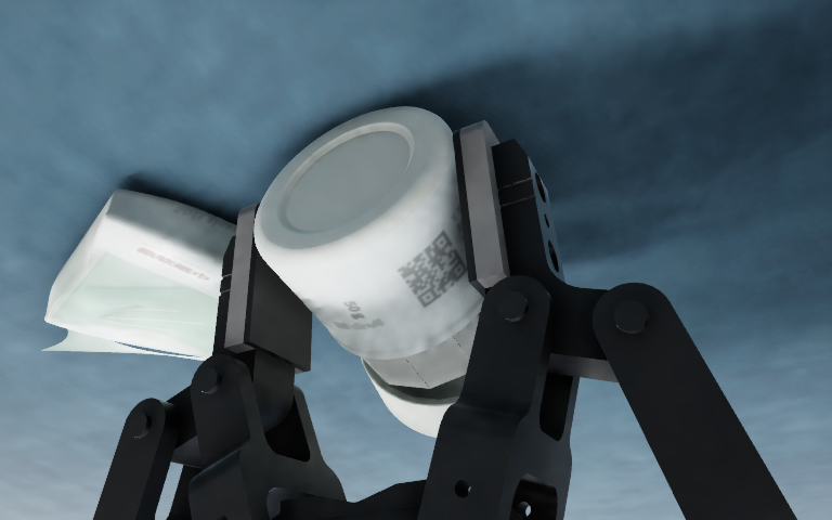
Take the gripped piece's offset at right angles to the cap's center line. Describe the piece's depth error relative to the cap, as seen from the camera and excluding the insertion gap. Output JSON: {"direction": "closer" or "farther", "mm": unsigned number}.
{"direction": "closer", "mm": 2}
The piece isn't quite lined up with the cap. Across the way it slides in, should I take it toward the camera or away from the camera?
away
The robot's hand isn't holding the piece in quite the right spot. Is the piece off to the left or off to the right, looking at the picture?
It's off to the left.
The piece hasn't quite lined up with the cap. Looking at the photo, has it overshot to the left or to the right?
It has overshot to the left.
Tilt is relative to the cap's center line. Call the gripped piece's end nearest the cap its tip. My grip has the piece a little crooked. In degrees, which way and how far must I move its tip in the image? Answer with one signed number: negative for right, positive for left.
6.9°
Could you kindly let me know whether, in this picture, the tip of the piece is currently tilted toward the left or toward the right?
The tip is tilted toward the right.
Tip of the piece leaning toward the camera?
Yes
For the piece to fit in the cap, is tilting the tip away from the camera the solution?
Yes
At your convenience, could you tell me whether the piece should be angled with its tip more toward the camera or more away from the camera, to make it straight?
Away
